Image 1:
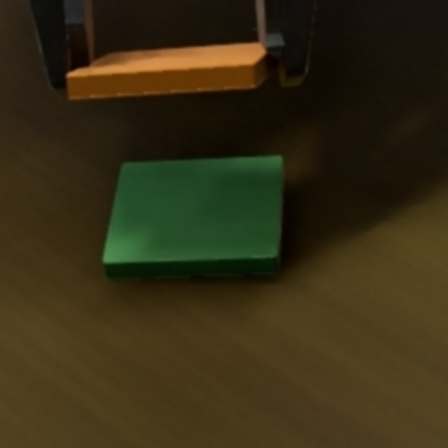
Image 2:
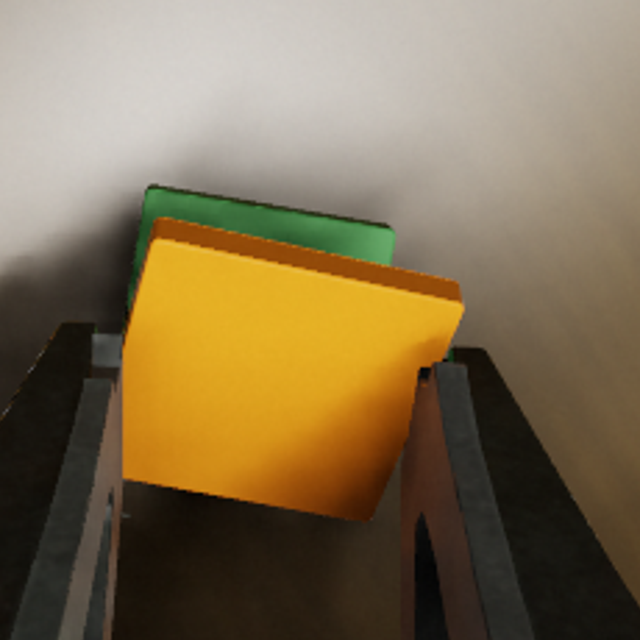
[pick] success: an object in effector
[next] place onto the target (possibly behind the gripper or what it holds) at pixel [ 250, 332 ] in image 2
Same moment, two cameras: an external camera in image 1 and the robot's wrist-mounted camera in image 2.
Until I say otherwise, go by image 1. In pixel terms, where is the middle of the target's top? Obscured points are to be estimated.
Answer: x=195, y=206
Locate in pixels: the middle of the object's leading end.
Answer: x=179, y=81
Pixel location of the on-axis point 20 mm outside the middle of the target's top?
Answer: x=180, y=89
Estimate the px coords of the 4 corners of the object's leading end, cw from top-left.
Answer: x=67, y=100, x=111, y=75, x=281, y=64, x=256, y=88
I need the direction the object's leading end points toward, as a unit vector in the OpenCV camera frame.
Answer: [0.09, 0.97, 0.24]
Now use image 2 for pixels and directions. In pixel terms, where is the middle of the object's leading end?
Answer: x=269, y=366
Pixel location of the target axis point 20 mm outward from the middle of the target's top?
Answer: x=265, y=391
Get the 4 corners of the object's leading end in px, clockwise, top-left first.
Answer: x=155, y=213, x=462, y=280, x=367, y=497, x=91, y=446
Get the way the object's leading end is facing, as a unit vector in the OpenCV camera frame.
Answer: [-0.03, -0.60, 0.80]
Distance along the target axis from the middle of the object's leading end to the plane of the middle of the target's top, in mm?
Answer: 23.1 mm
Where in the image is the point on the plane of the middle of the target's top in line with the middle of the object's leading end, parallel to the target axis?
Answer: x=252, y=302
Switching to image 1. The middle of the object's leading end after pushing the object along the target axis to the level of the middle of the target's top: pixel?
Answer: x=196, y=218
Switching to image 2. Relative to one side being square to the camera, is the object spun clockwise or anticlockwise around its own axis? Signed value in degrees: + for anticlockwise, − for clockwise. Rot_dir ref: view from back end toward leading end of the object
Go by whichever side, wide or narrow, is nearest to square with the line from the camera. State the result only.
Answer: -16
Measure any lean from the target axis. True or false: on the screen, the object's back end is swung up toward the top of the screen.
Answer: False
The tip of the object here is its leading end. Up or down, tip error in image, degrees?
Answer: Up 24°
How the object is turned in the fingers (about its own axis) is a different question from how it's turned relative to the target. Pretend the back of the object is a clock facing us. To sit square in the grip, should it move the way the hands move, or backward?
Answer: It should move backward, 12°.
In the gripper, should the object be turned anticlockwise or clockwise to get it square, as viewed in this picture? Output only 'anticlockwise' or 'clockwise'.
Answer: anticlockwise
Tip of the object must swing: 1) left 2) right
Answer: 1
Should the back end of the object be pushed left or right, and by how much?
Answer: Right, 3°
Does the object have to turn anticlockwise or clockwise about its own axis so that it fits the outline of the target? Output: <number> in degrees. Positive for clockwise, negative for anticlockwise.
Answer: -4
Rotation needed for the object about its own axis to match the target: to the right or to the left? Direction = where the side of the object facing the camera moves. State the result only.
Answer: Left
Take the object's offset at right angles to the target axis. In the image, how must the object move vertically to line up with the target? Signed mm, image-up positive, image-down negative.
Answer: -3.0 mm
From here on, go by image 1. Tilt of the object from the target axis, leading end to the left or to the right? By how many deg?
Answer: Left, 3 degrees
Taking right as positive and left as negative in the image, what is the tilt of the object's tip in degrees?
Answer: -3°
